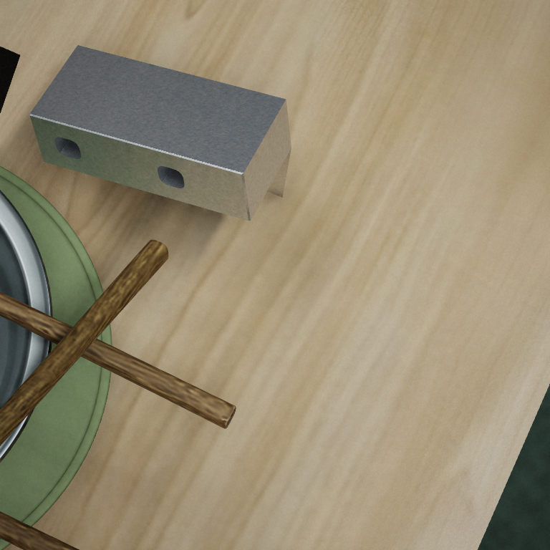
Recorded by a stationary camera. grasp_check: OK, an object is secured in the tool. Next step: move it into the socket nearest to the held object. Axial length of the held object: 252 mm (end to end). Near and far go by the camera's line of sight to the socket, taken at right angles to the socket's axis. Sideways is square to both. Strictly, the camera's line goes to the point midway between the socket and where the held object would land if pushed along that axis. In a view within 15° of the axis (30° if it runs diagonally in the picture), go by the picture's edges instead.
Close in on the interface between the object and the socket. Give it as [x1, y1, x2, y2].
[60, 120, 280, 340]
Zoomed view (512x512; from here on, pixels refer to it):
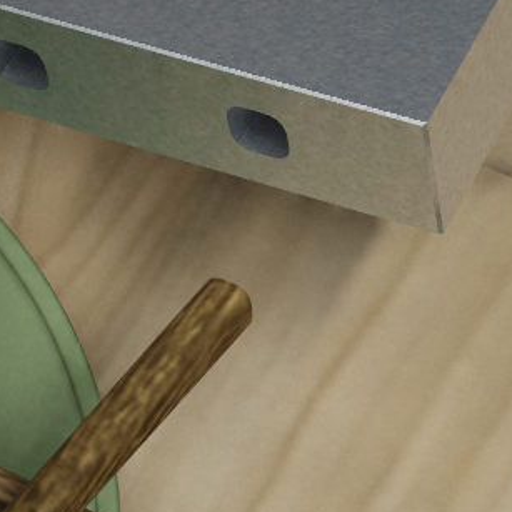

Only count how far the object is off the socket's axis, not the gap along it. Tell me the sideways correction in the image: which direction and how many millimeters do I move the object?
Left, 9 mm

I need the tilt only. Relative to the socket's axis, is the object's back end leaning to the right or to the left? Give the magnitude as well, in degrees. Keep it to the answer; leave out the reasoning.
Left, 9°

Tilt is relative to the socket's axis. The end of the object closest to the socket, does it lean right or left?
It leans right.

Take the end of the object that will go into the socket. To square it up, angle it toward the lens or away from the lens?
Toward the lens

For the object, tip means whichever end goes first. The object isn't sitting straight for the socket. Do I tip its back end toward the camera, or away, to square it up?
Away

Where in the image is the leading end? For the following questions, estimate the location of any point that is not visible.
(232, 298)

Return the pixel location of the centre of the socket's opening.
(258, 132)

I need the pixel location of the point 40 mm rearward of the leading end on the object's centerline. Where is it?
(58, 493)

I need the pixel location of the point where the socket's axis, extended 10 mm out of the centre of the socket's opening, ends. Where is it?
(226, 184)

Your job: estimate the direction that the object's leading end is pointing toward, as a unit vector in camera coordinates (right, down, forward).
[0.51, -0.63, 0.58]

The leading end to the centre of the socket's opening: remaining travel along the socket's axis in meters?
0.026 m

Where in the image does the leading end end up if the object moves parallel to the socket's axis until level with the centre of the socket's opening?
(314, 160)

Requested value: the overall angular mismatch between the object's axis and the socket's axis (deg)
10°
